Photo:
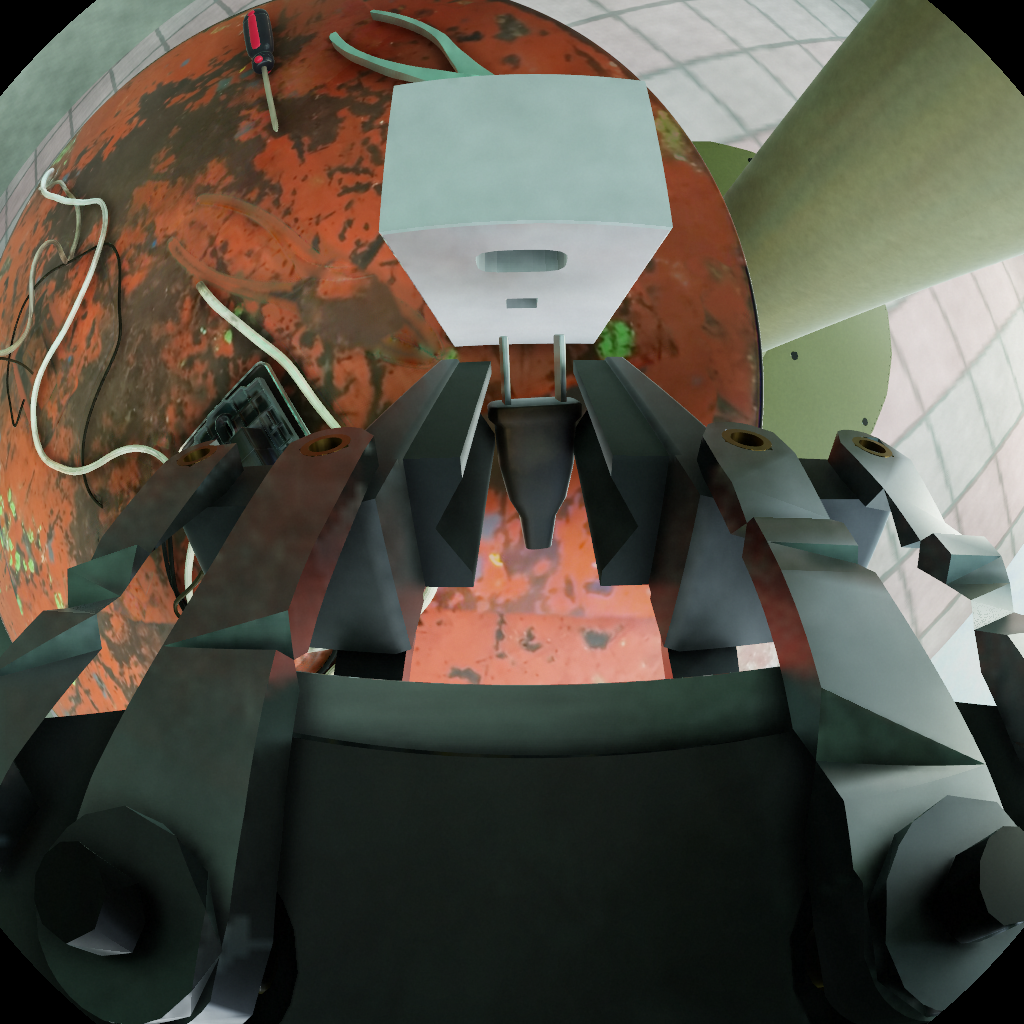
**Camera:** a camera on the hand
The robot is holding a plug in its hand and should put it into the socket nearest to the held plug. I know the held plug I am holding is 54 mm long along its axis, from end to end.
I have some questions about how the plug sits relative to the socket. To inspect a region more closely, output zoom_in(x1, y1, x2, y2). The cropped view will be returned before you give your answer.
zoom_in(290, 60, 800, 570)
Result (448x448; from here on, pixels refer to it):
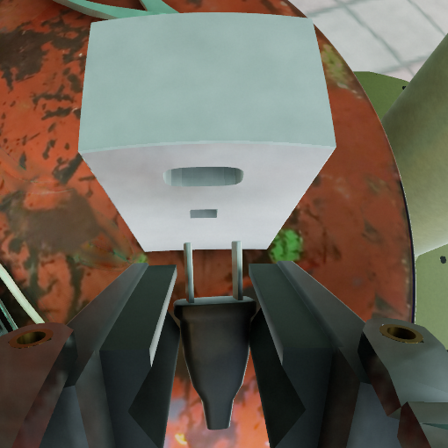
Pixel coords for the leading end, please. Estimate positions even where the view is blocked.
(212, 241)
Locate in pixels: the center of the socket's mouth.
(203, 177)
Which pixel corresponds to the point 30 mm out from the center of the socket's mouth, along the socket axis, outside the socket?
(206, 276)
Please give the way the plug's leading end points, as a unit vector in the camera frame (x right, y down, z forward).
[-0.04, -0.92, -0.38]
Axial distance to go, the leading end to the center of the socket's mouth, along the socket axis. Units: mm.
21.0 mm
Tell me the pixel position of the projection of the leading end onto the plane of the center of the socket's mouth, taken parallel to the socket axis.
(209, 170)
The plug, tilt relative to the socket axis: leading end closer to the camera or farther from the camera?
Closer
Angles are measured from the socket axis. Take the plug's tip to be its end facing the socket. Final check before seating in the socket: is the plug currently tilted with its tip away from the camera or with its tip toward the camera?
It is tilted with its tip 15° toward the camera.
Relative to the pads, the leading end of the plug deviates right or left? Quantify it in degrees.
Left, 1°
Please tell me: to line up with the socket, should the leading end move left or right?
Left
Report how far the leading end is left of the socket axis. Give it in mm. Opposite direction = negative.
-1.8
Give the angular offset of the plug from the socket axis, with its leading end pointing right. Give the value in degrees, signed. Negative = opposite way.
-1
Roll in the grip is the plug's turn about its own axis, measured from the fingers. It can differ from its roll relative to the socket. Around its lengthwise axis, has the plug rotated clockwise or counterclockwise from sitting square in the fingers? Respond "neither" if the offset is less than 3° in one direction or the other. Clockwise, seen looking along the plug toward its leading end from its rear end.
Clockwise
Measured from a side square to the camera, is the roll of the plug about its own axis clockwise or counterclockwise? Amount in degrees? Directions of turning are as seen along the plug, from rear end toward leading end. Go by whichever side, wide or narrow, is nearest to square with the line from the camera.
Clockwise, 11°
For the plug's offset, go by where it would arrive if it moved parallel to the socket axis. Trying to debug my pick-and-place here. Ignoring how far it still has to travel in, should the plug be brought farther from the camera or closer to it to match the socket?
Farther
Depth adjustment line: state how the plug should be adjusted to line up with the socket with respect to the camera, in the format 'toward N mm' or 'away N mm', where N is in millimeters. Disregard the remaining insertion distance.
away 4.4 mm
